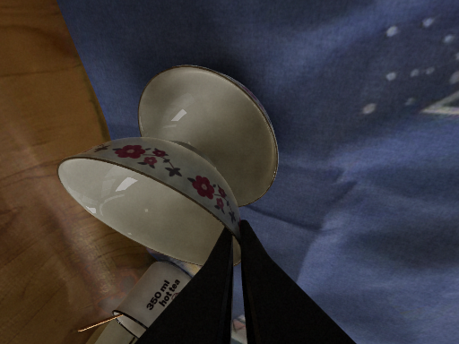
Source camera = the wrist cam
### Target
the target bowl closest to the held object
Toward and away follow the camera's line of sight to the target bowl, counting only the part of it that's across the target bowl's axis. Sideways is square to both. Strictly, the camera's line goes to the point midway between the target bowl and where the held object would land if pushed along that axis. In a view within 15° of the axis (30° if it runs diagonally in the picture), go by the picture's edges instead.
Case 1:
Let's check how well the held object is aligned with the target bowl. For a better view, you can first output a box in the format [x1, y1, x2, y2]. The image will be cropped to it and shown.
[80, 0, 360, 280]
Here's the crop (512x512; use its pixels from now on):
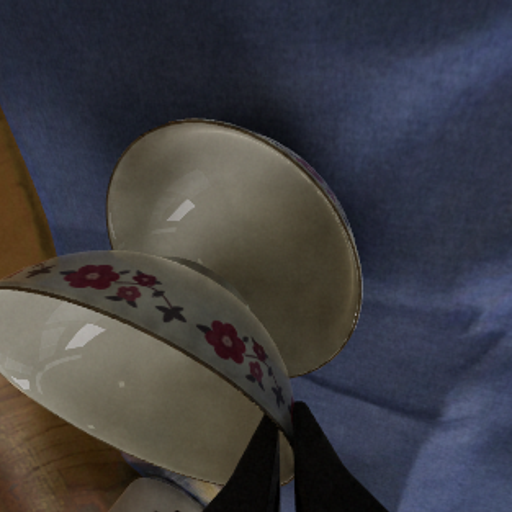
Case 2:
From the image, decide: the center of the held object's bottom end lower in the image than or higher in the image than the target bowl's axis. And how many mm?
lower, 0.8 mm
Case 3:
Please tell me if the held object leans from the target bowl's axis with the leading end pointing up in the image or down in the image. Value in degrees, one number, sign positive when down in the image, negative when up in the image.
-13
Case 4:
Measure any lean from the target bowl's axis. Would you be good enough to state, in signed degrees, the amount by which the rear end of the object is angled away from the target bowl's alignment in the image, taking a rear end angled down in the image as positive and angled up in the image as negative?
+13°
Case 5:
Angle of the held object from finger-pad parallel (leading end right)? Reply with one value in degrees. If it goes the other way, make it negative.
19
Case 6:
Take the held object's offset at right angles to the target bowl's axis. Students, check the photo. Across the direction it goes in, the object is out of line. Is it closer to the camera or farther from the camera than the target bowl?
Farther
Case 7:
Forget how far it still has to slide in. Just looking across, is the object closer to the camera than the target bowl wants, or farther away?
farther away
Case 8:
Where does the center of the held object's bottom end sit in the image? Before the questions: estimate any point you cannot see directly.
(193, 302)
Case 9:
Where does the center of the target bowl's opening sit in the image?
(221, 271)
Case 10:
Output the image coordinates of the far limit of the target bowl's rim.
(164, 328)
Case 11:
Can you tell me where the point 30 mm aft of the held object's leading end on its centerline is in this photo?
(145, 384)
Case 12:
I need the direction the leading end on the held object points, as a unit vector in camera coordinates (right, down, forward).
[0.33, -0.75, 0.57]
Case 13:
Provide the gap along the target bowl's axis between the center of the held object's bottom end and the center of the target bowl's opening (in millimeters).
13.0 mm
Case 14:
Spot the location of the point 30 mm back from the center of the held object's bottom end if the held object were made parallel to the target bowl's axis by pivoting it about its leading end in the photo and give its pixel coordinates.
(130, 364)
